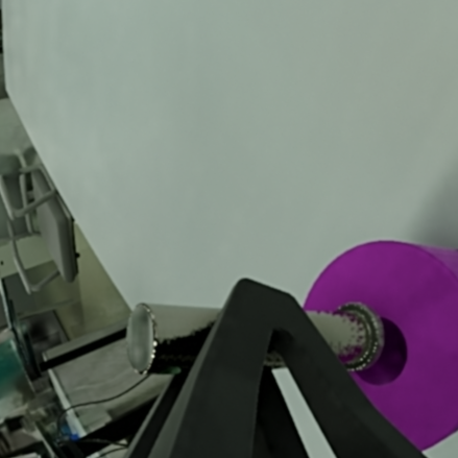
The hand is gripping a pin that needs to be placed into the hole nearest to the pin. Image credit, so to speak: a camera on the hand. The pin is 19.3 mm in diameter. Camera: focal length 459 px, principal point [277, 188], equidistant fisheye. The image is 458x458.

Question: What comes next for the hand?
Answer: Swing the pin's rear end 3° down in the image and 3° toward the camera, pivoting on its leading end. Move the pin 5.3 mm down in the image and 6.4 mm away from the camera. Then guide it straight in.
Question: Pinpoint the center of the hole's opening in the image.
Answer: [376, 351]
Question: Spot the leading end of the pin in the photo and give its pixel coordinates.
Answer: [357, 336]
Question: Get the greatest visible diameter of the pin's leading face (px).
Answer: 67 px
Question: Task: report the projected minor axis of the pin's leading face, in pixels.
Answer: 53 px
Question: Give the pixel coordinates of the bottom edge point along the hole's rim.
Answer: [381, 385]
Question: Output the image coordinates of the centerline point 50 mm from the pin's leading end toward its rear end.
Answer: [202, 340]
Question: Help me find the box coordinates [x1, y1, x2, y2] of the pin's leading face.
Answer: [332, 302, 385, 370]
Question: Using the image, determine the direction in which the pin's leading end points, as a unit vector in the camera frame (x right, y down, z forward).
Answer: [0.76, 0.19, 0.62]
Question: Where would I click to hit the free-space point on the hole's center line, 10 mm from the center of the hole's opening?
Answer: [358, 354]
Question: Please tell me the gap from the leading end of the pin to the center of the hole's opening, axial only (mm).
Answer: 17.6 mm
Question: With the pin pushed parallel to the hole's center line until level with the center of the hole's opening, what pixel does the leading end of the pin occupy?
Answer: [391, 332]
